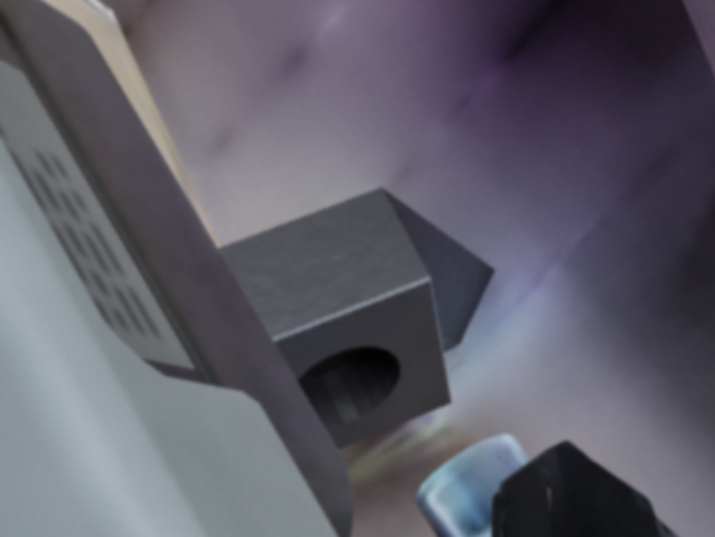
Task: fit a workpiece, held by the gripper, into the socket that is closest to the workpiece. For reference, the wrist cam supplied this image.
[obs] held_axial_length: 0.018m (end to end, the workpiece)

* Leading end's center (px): (464, 470)
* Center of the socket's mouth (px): (344, 388)
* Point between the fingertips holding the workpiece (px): (499, 518)
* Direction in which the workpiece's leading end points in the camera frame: [-0.56, -0.78, 0.28]
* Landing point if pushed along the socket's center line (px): (398, 342)
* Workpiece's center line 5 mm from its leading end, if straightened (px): (477, 497)
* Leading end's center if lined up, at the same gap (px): (405, 517)

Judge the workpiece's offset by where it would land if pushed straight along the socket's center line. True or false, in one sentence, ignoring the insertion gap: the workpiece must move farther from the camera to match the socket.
True, it must move farther from the camera.

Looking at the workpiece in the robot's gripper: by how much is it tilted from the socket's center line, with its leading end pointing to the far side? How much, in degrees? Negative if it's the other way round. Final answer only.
-11.5

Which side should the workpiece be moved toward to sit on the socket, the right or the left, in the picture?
left

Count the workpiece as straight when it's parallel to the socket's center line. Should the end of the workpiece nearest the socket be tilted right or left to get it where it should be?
right

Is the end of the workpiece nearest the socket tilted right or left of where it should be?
left
